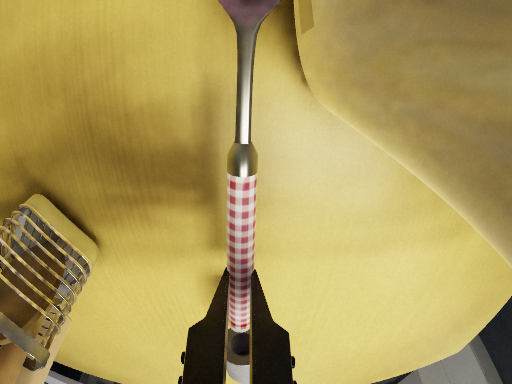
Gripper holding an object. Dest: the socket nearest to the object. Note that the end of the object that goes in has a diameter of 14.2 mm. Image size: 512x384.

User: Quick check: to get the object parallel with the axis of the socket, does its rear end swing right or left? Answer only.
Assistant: left

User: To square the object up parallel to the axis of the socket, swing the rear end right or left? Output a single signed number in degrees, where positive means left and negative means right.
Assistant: 4

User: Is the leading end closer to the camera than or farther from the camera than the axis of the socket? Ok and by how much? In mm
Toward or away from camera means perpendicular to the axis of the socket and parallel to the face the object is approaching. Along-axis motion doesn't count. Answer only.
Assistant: farther, 3 mm

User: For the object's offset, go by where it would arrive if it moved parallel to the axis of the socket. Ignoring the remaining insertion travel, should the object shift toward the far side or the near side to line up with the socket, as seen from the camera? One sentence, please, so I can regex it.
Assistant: It should shift toward the near side.
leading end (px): (240, 323)
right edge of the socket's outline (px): (256, 342)
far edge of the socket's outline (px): (241, 333)
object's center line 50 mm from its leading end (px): (240, 267)
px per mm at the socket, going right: 1.5
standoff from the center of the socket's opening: 23 mm
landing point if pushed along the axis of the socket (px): (242, 340)
